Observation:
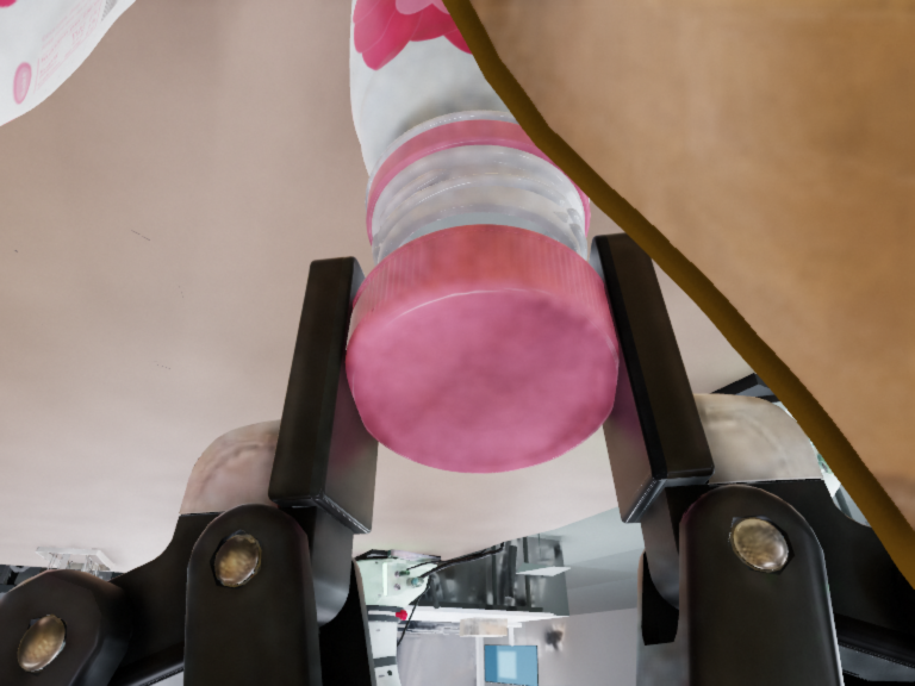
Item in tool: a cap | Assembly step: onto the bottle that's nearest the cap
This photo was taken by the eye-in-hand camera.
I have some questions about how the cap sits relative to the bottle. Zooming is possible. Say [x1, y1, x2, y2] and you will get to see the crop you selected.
[390, 60, 780, 450]
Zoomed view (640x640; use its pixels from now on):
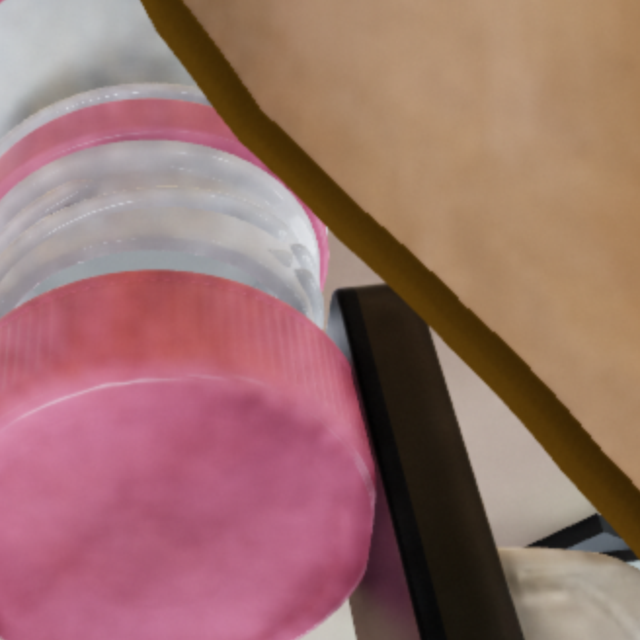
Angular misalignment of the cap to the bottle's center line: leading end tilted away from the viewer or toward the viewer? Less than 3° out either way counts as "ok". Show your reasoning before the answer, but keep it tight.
If it were straight, the cap would be seen about 57° from end-on
It's seen about 42° from end-on
Its rear end leans 57 - 42 = 15° toward the viewer, so its leading end points away from the viewer
=> Away
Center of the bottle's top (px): [146, 363]
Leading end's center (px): [149, 462]
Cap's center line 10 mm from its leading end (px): [152, 538]
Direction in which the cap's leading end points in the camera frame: [0.01, -0.67, 0.75]
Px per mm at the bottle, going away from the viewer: 6.2
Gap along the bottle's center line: 12.6 mm
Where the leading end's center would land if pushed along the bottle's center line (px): [145, 360]
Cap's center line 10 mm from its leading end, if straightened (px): [152, 555]
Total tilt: 15°
